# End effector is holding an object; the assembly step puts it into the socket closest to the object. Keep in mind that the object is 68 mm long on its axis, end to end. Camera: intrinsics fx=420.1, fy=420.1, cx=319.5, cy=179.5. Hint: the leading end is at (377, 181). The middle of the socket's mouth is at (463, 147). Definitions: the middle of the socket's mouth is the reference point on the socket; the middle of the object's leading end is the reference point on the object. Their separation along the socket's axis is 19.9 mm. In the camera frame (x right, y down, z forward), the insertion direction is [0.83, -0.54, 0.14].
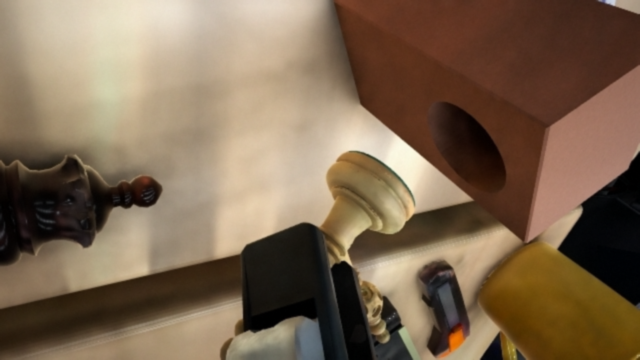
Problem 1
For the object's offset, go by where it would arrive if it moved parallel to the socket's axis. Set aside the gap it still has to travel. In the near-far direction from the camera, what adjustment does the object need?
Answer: Move it nearer the camera.
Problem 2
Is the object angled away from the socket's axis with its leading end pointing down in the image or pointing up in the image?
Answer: Up
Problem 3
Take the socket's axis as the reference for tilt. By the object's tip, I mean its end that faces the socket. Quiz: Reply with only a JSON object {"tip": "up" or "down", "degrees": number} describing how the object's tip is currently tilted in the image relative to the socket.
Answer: {"tip": "up", "degrees": 15}
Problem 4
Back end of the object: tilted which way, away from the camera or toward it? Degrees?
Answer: Toward the camera, 9°
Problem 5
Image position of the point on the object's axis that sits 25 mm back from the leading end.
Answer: (327, 241)
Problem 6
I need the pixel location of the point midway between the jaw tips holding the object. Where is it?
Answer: (299, 256)
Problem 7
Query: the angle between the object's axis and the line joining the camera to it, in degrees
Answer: 67°
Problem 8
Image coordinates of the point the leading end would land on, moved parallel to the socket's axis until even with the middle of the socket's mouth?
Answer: (428, 148)
